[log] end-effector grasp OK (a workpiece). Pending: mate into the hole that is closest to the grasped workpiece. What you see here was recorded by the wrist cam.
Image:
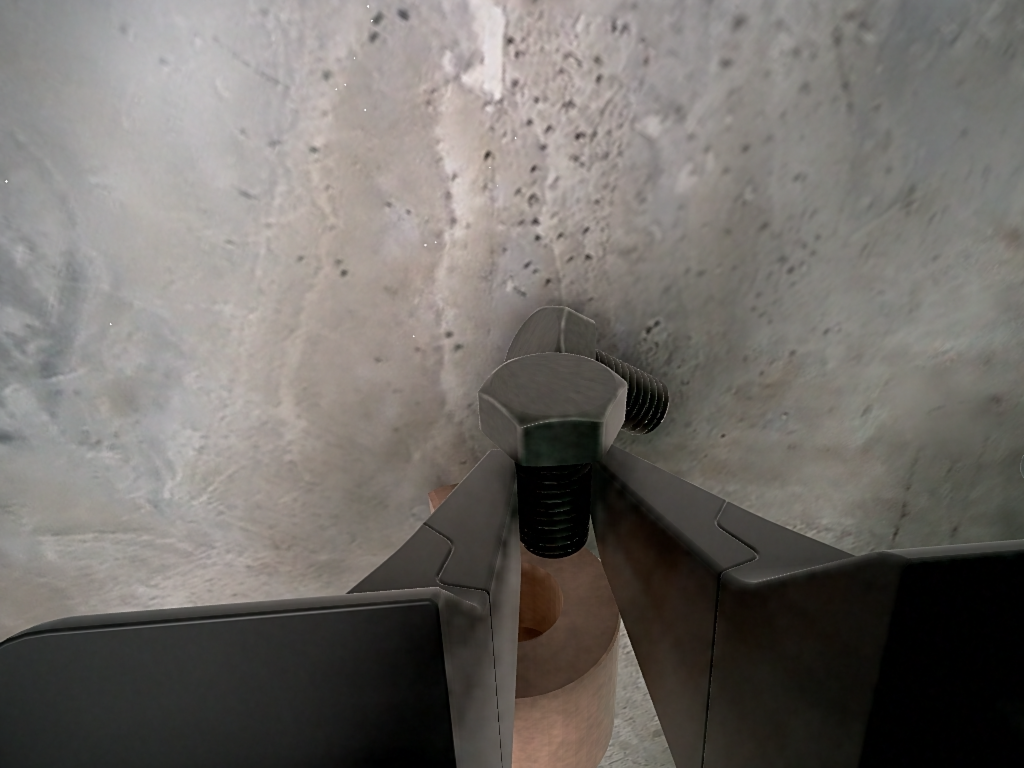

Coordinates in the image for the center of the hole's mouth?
[513, 599]
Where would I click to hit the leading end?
[553, 535]
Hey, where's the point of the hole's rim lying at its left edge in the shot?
[464, 601]
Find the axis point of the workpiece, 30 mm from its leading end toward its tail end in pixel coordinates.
[554, 401]
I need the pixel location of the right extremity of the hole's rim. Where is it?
[563, 597]
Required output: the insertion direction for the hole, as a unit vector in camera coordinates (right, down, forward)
[0.05, 0.87, 0.49]
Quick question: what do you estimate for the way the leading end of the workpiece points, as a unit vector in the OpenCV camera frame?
[0.03, 0.86, 0.50]
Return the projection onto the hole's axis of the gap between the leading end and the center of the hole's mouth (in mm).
14 mm
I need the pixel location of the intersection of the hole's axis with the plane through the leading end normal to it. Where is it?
[510, 548]
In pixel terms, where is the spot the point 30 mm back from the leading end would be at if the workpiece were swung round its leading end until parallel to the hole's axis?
[551, 400]
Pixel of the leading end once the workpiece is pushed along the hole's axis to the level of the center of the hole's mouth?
[554, 586]
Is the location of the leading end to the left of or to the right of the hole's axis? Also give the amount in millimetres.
Right, 8 mm
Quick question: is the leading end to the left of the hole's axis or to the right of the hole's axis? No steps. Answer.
Right
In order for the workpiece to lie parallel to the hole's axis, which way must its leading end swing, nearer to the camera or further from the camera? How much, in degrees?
Nearer, 1°
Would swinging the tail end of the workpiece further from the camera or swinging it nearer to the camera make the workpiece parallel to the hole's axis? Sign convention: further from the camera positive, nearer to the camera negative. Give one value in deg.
1
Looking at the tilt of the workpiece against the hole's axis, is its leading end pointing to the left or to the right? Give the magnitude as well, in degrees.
Left, 1°
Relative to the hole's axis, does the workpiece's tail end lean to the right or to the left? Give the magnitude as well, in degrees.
Right, 1°
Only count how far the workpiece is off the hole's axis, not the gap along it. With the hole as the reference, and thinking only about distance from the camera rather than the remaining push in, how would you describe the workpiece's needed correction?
Closer to the camera
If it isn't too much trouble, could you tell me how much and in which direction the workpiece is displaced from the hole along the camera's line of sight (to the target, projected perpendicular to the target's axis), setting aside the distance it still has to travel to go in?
3 mm away from the camera
